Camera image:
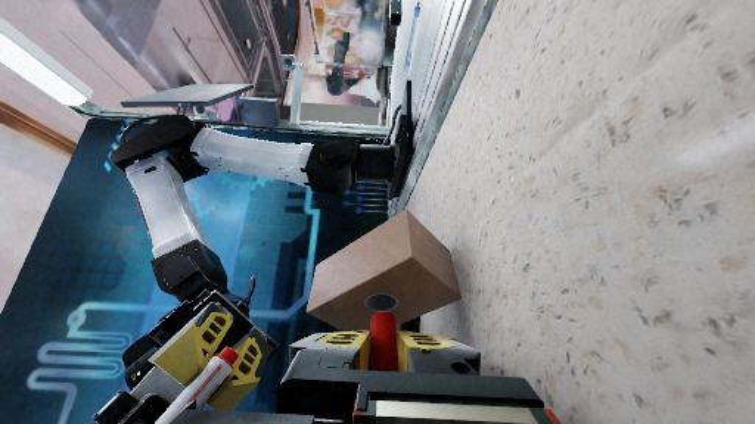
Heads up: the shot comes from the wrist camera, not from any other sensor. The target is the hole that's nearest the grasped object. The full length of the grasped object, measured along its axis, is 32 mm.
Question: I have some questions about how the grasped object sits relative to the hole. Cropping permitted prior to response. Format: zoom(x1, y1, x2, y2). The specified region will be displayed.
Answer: zoom(290, 250, 440, 400)
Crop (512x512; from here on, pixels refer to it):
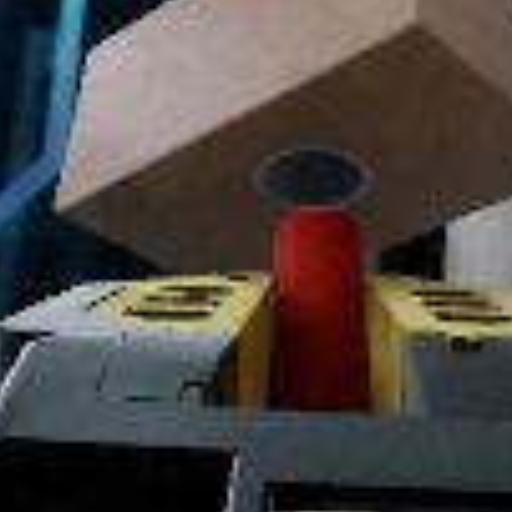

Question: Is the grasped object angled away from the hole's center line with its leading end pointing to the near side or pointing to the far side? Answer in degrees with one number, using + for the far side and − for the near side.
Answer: 5.3

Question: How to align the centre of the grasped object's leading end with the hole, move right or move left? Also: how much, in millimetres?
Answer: Left, 1.5 mm

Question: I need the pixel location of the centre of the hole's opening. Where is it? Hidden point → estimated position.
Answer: (312, 179)

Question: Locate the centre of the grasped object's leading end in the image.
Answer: (321, 236)

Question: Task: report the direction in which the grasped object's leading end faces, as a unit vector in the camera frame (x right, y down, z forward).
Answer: [0.04, -0.57, 0.82]

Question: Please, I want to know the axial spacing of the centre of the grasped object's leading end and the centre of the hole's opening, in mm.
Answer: 10.1 mm

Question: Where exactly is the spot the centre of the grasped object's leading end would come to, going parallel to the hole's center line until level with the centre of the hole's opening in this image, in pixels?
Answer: (321, 184)

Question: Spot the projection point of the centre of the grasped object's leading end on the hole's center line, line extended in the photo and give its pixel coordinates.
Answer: (312, 231)

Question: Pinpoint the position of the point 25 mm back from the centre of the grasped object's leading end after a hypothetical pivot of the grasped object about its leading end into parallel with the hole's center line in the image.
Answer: (323, 388)
